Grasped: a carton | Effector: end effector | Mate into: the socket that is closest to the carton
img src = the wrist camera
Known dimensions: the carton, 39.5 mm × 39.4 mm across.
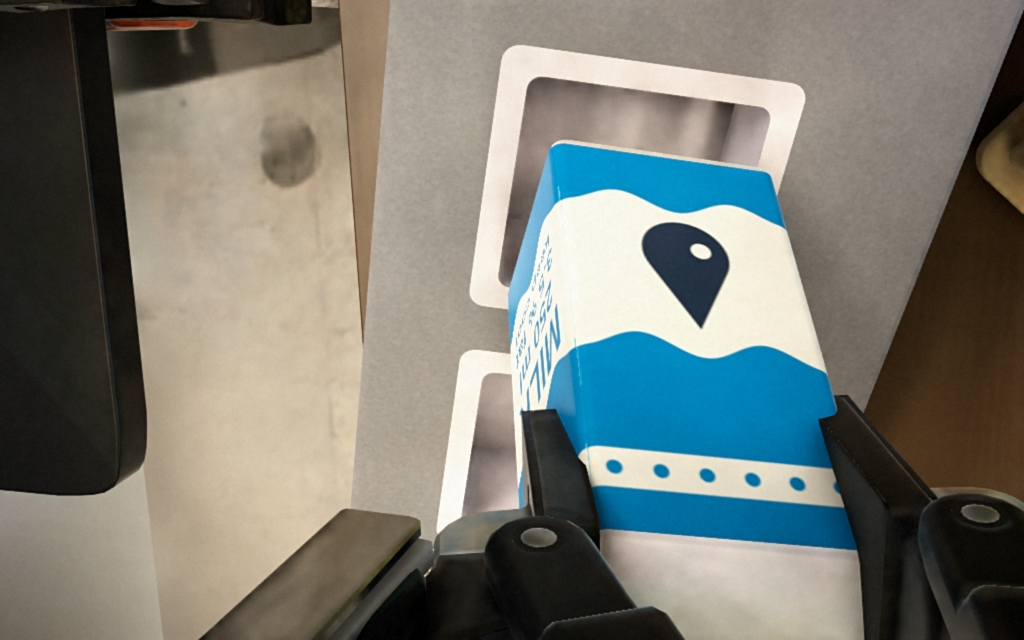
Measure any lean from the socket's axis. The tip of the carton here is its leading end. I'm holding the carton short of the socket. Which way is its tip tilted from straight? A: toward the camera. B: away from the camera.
A
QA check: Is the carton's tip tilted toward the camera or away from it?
The tip is tilted 15° toward the camera.
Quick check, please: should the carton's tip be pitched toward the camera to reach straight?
No
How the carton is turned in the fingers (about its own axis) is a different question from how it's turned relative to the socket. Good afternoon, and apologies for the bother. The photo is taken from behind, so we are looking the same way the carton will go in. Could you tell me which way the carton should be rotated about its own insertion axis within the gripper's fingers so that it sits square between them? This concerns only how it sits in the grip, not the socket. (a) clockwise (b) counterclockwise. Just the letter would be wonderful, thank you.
b
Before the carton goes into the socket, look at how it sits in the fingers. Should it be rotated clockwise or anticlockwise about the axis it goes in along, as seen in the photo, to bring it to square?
It should be rotated anticlockwise.
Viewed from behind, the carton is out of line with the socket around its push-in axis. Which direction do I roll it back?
Counterclockwise
